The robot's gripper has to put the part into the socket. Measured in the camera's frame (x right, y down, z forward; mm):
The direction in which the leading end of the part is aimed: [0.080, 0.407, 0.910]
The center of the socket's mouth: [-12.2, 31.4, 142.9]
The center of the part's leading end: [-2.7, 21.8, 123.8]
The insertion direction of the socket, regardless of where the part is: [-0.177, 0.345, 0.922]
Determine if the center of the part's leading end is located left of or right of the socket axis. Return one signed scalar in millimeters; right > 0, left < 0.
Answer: 6

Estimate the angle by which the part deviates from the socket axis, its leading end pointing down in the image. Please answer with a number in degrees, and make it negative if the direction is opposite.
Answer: 4

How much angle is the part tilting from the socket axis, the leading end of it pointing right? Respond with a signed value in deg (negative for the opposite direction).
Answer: 15

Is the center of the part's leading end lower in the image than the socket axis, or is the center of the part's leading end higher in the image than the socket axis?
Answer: higher
